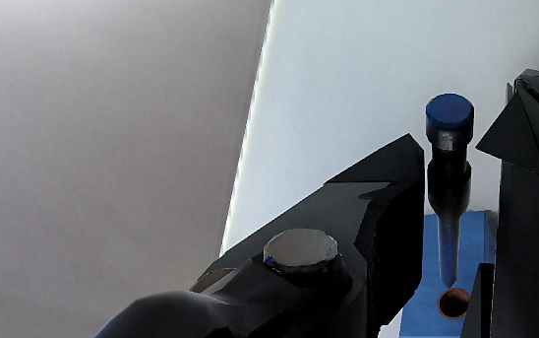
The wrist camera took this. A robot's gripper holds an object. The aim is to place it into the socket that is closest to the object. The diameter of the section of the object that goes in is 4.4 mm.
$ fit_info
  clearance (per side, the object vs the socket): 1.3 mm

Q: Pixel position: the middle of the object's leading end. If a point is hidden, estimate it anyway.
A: (448, 285)
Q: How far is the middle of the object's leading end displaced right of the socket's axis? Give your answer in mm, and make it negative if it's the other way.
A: 0
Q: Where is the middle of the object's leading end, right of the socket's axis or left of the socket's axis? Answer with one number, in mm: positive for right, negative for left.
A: 0
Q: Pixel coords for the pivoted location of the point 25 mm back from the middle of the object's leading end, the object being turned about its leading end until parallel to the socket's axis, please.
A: (421, 211)
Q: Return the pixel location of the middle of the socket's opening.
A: (454, 303)
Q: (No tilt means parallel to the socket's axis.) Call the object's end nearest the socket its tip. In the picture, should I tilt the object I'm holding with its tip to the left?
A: No
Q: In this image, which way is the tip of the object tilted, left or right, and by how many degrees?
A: Left, 11 degrees
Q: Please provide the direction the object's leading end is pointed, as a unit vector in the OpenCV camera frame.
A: [0.08, 0.78, 0.62]
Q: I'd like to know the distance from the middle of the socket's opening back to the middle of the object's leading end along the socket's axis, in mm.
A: 7
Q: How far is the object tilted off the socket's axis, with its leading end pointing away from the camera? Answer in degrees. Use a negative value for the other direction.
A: 9
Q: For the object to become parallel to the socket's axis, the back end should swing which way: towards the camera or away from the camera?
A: Away
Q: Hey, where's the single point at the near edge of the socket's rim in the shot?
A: (459, 316)
